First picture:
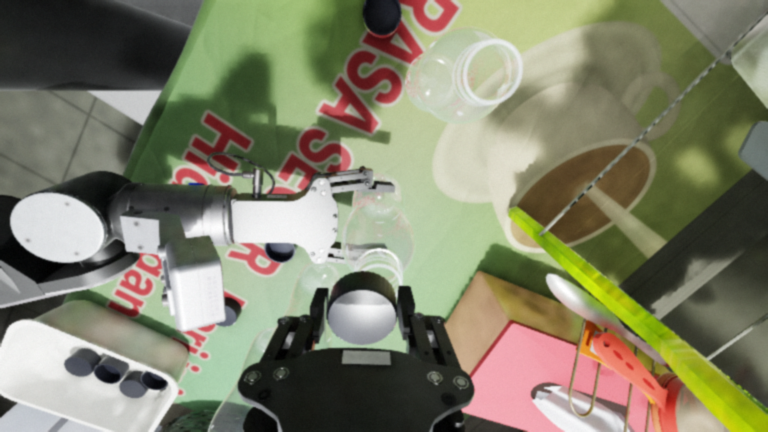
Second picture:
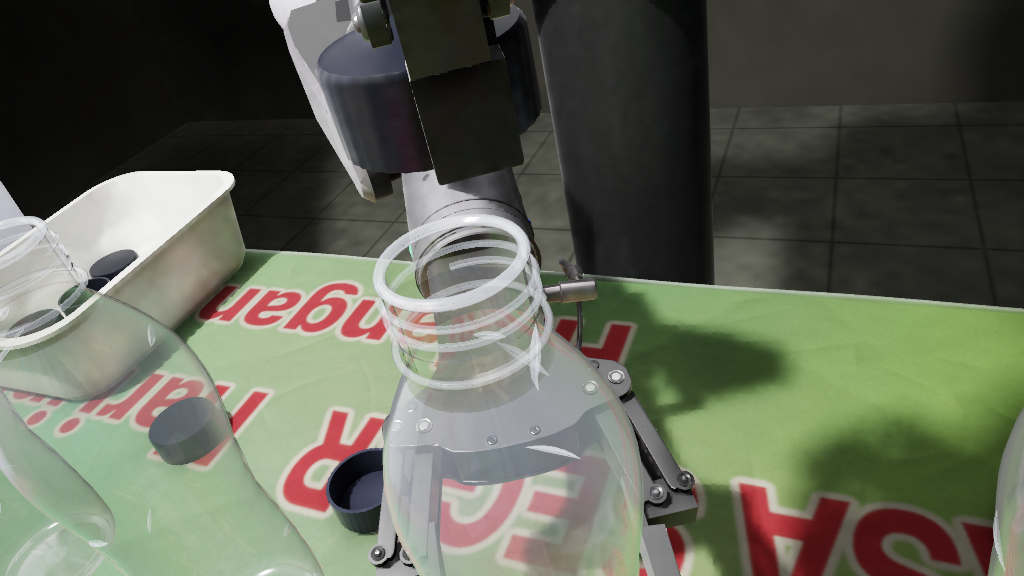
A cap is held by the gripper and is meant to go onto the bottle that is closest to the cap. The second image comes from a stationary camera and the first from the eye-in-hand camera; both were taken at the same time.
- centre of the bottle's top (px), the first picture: [378, 285]
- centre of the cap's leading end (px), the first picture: [363, 299]
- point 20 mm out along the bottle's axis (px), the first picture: [378, 303]
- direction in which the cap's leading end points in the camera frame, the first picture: [-0.03, -0.37, 0.93]
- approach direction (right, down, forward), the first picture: [-0.02, -0.36, 0.93]
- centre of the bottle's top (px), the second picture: [449, 254]
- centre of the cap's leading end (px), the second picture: [442, 123]
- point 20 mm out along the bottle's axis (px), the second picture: [424, 168]
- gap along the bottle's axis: 24 mm
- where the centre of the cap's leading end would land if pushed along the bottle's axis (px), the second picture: [469, 224]
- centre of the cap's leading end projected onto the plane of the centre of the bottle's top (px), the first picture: [364, 278]

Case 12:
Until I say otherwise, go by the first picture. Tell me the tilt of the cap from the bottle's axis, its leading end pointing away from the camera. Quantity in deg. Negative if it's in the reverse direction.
-1

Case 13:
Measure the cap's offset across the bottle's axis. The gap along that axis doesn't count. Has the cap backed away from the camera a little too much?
No

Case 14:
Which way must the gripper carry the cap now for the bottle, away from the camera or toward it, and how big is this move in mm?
Away from the camera, 6 mm.

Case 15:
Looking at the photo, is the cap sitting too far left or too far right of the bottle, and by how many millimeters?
Too far left, 10 mm

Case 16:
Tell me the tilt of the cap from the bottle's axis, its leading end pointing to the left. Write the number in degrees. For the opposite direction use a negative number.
0

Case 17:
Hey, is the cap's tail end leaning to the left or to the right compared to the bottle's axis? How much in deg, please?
0 degrees

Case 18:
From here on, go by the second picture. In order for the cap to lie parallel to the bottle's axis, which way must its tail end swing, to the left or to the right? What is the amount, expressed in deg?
right, 1 degree
